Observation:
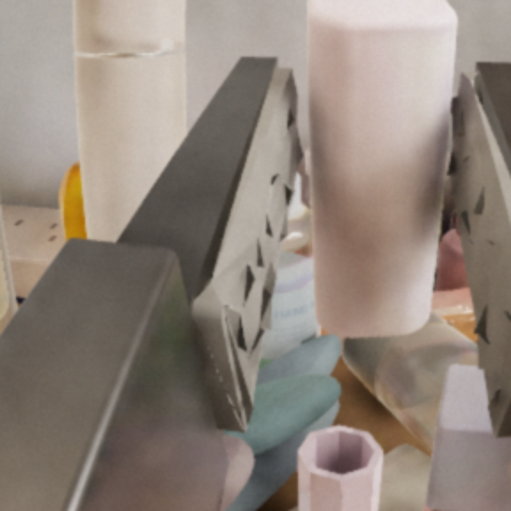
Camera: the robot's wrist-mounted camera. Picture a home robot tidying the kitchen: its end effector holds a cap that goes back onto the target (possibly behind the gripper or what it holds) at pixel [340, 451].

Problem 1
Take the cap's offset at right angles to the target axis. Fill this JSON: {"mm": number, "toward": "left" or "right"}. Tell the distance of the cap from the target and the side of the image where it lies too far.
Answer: {"mm": 3.7, "toward": "right"}

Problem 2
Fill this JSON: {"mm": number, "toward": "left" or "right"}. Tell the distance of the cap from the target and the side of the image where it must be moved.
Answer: {"mm": 3.7, "toward": "left"}

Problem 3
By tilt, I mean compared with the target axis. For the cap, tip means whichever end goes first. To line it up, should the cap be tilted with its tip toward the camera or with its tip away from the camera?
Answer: Tilt it 14° with its tip toward the camera.

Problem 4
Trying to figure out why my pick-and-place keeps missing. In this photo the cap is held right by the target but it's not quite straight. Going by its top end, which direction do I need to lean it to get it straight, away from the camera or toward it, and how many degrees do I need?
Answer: Away from the camera, 14°
